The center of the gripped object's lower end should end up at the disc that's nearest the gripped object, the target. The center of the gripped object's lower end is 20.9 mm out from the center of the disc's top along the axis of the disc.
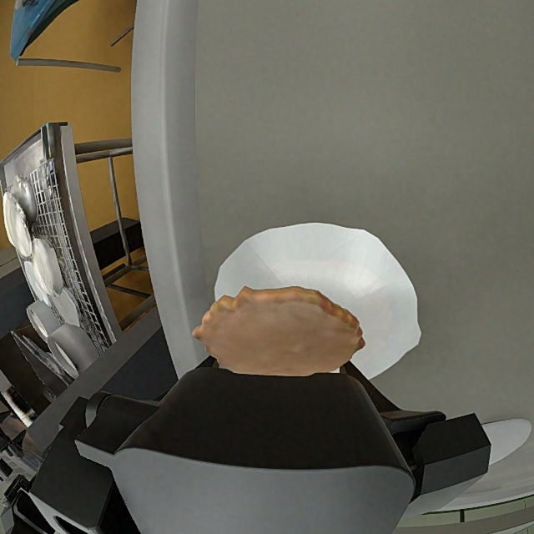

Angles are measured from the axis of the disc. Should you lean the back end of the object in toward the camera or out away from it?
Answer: toward

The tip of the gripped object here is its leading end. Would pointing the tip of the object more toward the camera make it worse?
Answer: Yes

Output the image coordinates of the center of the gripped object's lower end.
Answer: (279, 340)

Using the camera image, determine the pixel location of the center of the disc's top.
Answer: (313, 326)

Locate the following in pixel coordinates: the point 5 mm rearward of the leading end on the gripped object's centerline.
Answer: (278, 347)

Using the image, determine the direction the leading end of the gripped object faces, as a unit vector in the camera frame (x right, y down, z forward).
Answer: [0.07, -0.67, 0.74]

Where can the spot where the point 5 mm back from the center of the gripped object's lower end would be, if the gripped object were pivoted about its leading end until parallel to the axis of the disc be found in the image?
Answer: (276, 345)

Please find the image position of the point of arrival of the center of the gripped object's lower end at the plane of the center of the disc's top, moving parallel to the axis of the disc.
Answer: (288, 319)
